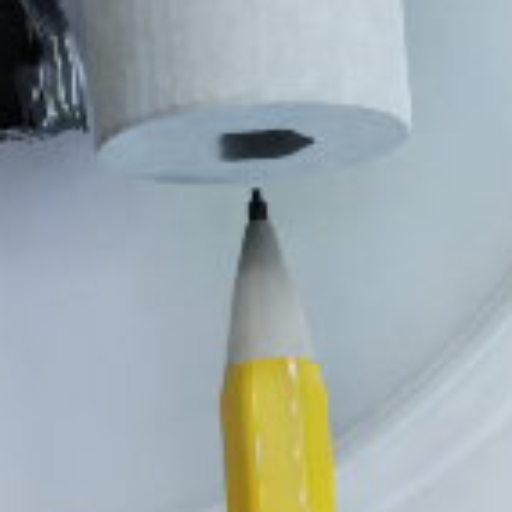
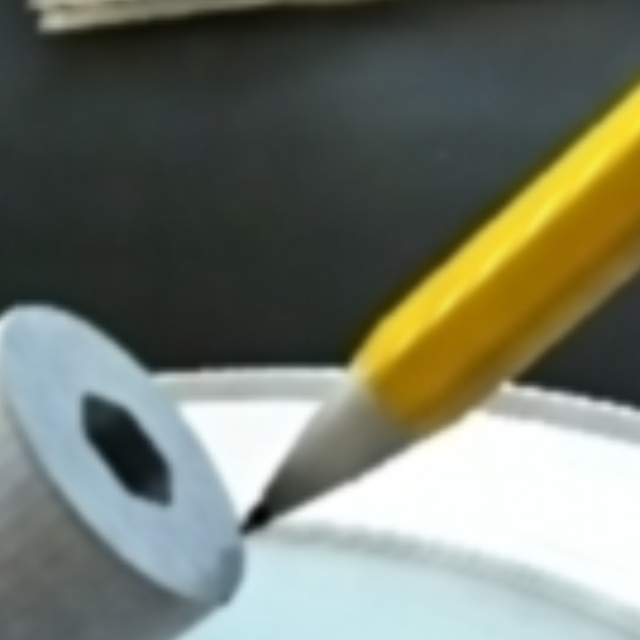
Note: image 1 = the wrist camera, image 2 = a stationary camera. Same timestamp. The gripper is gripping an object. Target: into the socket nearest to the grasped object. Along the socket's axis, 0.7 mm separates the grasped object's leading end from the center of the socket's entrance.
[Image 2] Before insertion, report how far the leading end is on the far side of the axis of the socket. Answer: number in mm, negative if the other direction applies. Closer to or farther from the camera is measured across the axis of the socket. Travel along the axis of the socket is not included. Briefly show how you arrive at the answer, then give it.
Image 2: leading end at (242, 531), socket at (127, 449)
Image 1: leading end at (256, 189), socket at (253, 145)
Let g be the gap along the axis, d the offset away from image 2's camera, and s the offset downward in image 2
s ≈ 8.1 mm
In image 2 it looks 2.5 mm out along the axis: 0.92 g + 0.39 d - 0.01 s = 2.5
In image 1 it looks -0.1 mm across the axis (right is positive): 0.85 d - 0.53 s = -0.1
Solving: g = 0.7 mm, d = 4.9 mm
So: 4.9
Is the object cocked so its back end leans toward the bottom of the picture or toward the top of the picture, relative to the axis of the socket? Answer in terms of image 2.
Up
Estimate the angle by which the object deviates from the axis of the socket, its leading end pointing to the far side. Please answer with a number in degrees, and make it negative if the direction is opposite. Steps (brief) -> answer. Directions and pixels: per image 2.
If it were straight, the object would be seen about 68° from end-on
It's seen about 65° from end-on
Its back end leans 68 - 65 = 3° to the near side, so its leading end points to the far side
So: 3
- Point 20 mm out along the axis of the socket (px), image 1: (276, 436)
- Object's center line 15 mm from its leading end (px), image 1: (271, 391)
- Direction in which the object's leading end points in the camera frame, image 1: [-0.07, -0.97, 0.23]
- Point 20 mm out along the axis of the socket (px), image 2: (386, 249)
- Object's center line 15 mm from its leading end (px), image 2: (415, 378)
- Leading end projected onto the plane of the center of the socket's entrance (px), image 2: (233, 537)
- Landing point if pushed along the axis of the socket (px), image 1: (255, 179)
